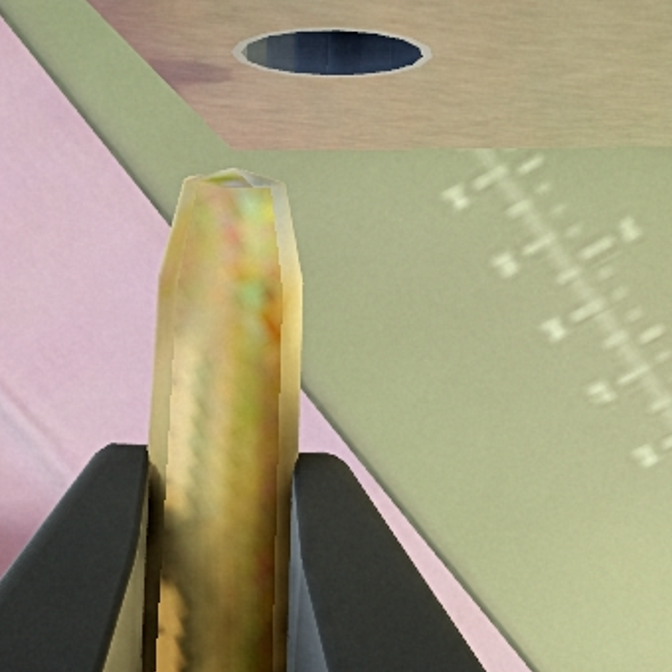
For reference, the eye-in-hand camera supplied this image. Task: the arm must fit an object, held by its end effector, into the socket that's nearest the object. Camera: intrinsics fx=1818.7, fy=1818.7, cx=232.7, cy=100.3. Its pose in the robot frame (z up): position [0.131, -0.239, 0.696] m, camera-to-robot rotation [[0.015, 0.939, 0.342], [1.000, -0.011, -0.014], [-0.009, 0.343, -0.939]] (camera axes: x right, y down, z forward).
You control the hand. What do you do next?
Swing the object's tail end 17° nearer to the camera, pivoting on its leading end. Move the object 5.5 mm to the right and 4.7 mm nearer to the camera. Then slide it straight in.

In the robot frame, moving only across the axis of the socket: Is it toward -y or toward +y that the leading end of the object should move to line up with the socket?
+y

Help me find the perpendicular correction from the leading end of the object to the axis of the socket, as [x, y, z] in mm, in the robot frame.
[-2.4, 5.5, 4.1]

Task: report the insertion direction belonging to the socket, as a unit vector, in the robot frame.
[-0.84, 0.03, -0.54]

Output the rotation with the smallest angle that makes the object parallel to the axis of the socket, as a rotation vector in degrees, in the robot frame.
[-1, -17, 1]

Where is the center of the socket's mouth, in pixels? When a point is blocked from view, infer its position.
(332, 53)

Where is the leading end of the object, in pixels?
(235, 167)

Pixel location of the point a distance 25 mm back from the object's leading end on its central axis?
(217, 580)

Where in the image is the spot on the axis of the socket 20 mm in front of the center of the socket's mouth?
(326, 407)

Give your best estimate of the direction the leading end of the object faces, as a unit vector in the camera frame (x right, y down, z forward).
[0.04, -1.00, -0.08]

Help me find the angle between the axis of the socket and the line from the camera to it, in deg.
76°

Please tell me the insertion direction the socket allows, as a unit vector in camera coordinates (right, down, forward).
[0.03, -0.98, 0.21]

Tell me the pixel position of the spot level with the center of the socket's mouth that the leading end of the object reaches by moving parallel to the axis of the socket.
(237, 70)
